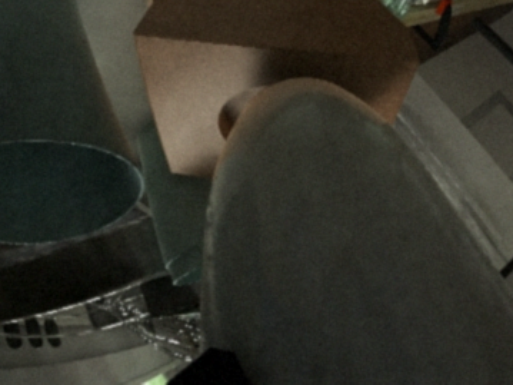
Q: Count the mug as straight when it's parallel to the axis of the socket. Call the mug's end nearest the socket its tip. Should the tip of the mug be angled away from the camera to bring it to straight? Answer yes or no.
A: no
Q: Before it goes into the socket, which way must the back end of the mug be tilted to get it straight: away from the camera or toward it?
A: The back end must be tilted 12° away from the camera.
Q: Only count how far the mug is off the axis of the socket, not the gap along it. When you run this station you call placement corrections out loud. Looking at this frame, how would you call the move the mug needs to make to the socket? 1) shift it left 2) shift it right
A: 1
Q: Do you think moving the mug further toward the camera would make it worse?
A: Yes
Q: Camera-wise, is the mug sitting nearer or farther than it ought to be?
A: nearer
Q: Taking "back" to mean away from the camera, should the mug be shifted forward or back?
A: back
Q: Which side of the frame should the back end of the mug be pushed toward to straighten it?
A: Left
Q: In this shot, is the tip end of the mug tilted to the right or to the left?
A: It's tilted to the left.
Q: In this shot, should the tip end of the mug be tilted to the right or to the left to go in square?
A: It should be tilted to the right.
